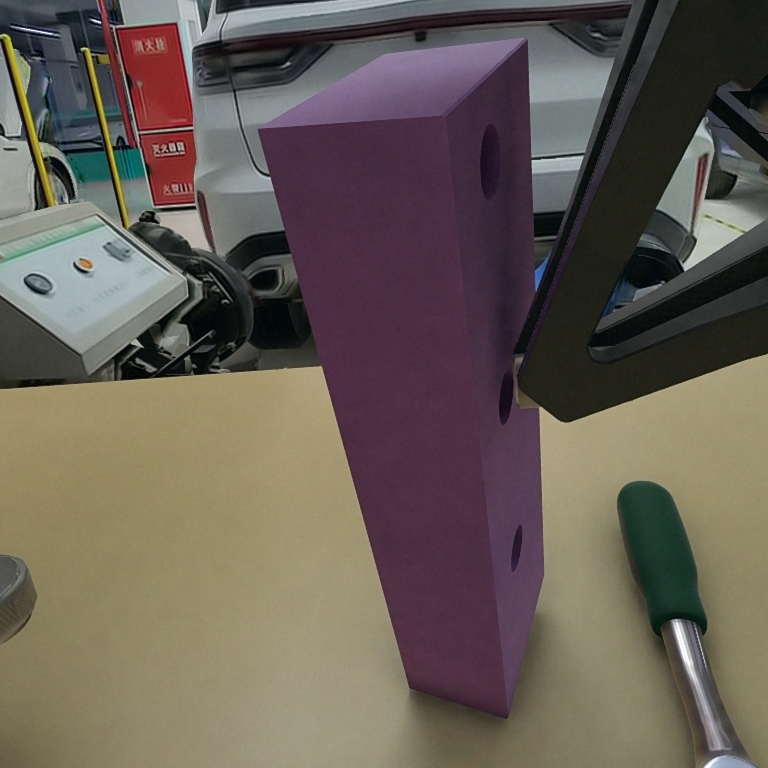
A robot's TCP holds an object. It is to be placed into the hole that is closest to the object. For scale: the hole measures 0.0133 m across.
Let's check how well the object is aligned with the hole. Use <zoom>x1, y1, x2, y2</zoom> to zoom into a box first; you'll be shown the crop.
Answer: <zoom>420, 290, 590, 460</zoom>
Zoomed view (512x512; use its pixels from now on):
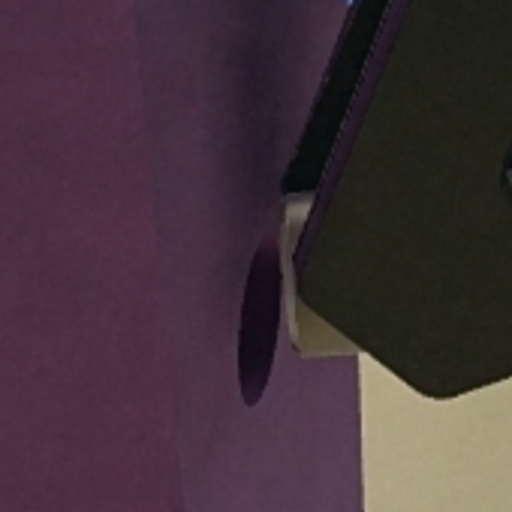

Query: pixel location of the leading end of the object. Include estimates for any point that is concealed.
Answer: (287, 276)

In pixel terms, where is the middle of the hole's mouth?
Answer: (260, 320)

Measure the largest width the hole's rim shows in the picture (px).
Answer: 175 px

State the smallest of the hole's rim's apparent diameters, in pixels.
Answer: 39 px

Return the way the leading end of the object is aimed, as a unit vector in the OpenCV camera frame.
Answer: [-0.97, 0.08, 0.24]

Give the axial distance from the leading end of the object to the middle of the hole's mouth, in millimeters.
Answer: 3.1 mm

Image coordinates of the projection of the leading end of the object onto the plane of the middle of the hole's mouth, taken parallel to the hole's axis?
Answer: (244, 271)

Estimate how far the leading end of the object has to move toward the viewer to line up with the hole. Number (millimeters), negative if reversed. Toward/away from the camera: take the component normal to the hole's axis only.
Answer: -6.8

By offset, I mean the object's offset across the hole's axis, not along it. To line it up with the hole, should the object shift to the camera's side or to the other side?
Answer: the other side

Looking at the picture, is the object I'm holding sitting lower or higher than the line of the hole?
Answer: higher

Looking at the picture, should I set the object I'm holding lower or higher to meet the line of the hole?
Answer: lower

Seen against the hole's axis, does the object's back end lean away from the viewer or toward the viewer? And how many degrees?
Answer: Away, 10°

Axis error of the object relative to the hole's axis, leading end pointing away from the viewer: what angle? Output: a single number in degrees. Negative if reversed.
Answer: -10

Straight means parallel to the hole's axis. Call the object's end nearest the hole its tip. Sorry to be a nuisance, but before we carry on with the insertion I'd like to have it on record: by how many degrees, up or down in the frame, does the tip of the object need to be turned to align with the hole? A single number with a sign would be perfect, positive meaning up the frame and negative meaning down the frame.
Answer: +10°
